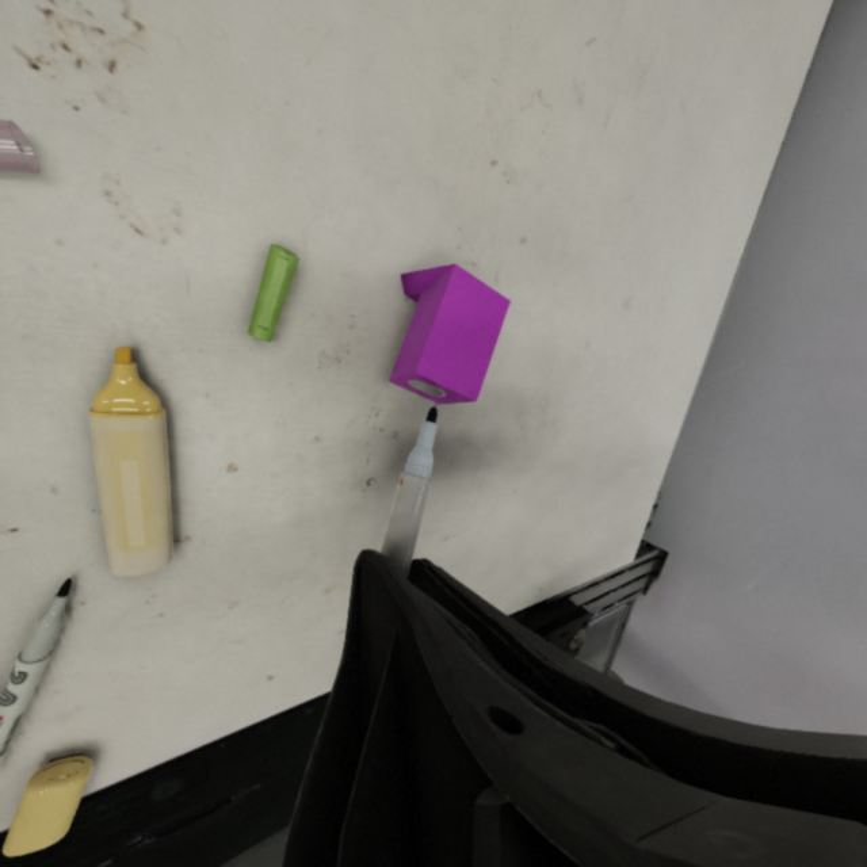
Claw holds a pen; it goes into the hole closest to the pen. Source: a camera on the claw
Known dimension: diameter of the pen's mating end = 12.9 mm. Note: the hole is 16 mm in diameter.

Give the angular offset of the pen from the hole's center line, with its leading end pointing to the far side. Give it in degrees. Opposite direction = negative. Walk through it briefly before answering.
If it were straight, the pen would be seen about 80° from end-on
It's seen about 73° from end-on
Its tail end leans 80 - 73 = 7° to the near side, so its leading end points to the far side
Final answer: 7

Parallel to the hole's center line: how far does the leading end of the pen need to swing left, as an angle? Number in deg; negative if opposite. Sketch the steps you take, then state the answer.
Leading end at [434, 407]
50 mm back along its center line: [404, 522]
If it were straight, that would be at [395, 517]
The difference has a component of 9.8 px right
At about 2.42 px/mm, that's 9.8 / 2.42 = 4.0 mm
Its tail end leans asin(4.0 / 50) = 5° that way, so its leading end points left
Final answer: -5
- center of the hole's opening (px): [426, 388]
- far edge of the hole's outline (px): [426, 392]
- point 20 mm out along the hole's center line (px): [412, 428]
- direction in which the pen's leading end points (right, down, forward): [0.24, -0.95, 0.21]
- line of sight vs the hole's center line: 77°
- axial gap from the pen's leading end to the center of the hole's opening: 8.6 mm
